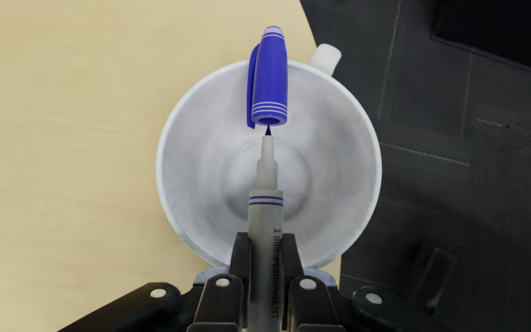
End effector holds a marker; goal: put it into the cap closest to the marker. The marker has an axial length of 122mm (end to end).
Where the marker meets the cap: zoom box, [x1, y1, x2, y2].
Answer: [220, 110, 320, 210]
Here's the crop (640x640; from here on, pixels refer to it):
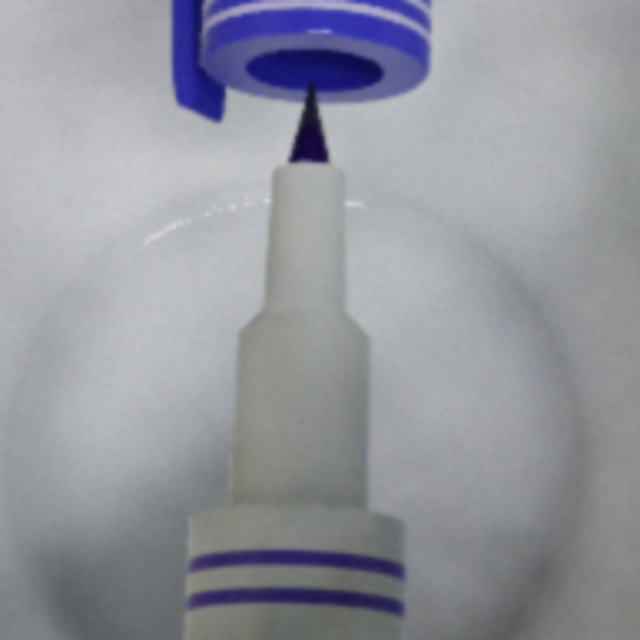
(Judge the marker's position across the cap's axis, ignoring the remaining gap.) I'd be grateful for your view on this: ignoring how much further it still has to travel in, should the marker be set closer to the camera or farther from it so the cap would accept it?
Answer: farther
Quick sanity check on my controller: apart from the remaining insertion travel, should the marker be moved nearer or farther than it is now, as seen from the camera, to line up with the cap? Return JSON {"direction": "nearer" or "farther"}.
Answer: {"direction": "farther"}
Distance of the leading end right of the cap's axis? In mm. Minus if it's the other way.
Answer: -0.2
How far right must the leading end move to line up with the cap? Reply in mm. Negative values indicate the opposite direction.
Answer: 0.2
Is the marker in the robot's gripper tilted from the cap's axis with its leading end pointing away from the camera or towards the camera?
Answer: Away
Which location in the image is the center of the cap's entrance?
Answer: (314, 70)
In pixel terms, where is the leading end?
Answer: (311, 77)
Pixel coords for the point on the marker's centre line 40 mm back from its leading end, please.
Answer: (296, 592)
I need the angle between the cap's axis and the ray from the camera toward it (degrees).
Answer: 72°
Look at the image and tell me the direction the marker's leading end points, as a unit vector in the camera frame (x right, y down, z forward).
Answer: [0.03, -0.97, 0.25]
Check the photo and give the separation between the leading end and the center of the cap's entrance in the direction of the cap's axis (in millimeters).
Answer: 1.5 mm
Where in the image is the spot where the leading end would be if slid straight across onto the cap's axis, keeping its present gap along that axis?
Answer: (314, 89)
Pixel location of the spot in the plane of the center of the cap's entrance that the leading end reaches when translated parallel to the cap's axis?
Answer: (312, 58)
